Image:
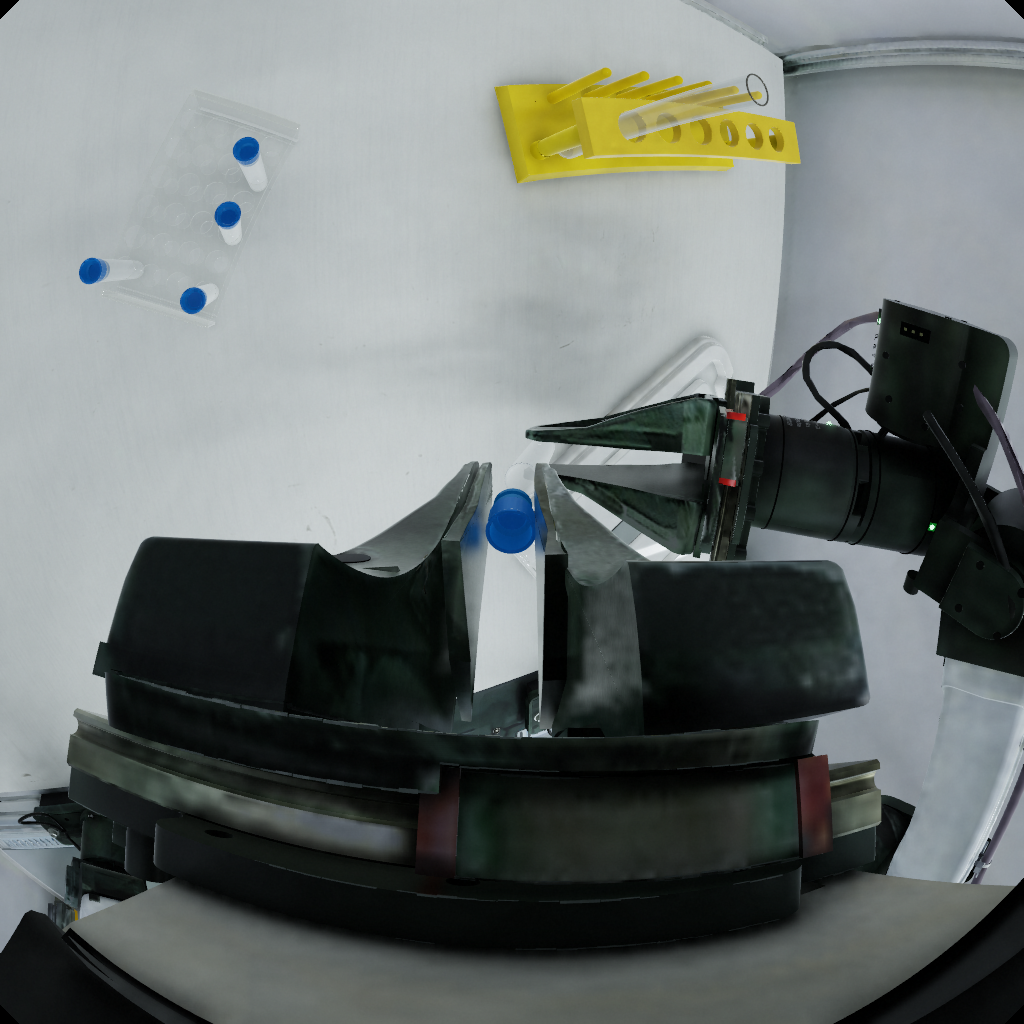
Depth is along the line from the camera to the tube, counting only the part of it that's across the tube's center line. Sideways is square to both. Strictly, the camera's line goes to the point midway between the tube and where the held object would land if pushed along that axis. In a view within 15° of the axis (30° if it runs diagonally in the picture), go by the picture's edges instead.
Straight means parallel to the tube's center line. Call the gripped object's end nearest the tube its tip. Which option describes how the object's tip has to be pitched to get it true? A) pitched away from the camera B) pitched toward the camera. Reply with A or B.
A
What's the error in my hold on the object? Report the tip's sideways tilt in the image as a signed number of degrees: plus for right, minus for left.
-11.1°
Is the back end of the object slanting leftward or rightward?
It slants rightward.
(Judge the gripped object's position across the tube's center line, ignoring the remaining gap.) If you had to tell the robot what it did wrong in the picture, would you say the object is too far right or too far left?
I'd say it's too far right.
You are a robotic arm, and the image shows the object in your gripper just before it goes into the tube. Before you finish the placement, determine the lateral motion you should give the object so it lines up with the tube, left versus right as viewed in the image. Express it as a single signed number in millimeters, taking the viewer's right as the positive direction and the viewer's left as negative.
-1.4 mm
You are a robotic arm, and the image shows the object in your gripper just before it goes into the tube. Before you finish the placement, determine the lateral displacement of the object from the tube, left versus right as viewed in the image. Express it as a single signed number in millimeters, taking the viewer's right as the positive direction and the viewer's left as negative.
+1.4 mm
